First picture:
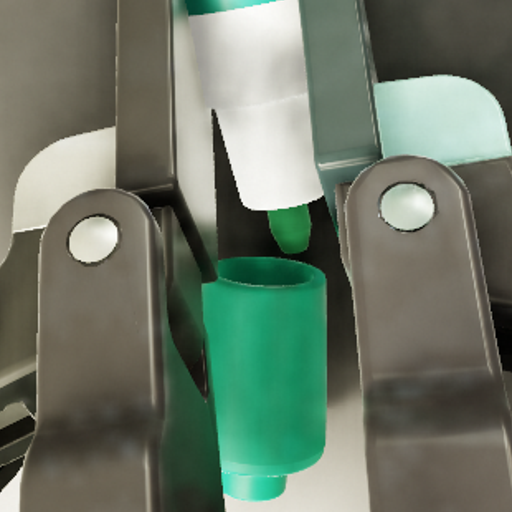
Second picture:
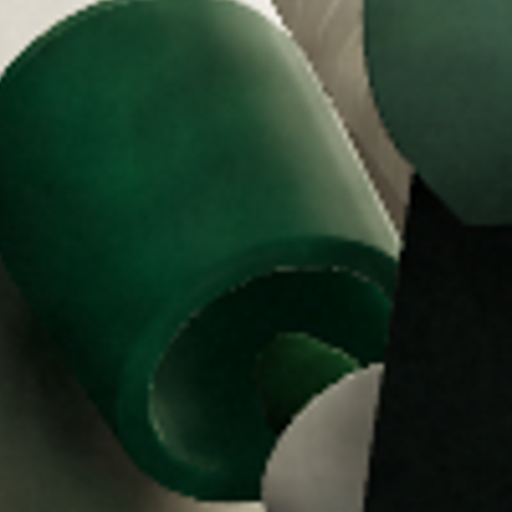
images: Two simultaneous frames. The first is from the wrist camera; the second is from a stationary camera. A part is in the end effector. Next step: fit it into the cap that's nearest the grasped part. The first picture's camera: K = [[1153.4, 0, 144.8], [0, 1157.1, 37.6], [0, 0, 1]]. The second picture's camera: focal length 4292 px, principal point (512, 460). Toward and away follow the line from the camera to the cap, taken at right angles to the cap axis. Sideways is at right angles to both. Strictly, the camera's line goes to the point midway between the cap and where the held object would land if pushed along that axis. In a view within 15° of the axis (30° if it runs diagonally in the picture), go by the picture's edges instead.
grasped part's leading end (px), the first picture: (295, 250)
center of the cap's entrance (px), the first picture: (264, 271)
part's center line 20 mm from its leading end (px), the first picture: (266, 99)
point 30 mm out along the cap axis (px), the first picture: (276, 42)
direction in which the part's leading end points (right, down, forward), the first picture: [0.20, 0.98, 0.09]
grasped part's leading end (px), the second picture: (279, 356)
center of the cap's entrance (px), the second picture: (279, 376)
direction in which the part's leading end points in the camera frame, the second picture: [-0.55, -0.62, 0.55]
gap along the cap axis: 3 mm
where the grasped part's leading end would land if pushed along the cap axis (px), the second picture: (253, 317)
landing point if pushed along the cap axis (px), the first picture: (294, 277)
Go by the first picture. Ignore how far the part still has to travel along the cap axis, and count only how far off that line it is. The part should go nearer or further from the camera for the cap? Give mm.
Further, 2 mm.
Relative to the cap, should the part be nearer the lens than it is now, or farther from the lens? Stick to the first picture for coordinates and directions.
Farther
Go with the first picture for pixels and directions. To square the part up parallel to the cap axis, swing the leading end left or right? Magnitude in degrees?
14° left
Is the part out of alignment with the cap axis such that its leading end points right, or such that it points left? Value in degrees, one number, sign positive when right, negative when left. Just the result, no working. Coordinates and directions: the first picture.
14
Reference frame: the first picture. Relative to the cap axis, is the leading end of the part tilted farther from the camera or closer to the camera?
farther
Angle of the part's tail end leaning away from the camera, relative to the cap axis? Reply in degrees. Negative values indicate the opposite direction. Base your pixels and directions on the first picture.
-3
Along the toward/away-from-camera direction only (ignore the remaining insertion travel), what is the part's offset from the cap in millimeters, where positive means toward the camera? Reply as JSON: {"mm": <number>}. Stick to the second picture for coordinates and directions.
{"mm": 4}
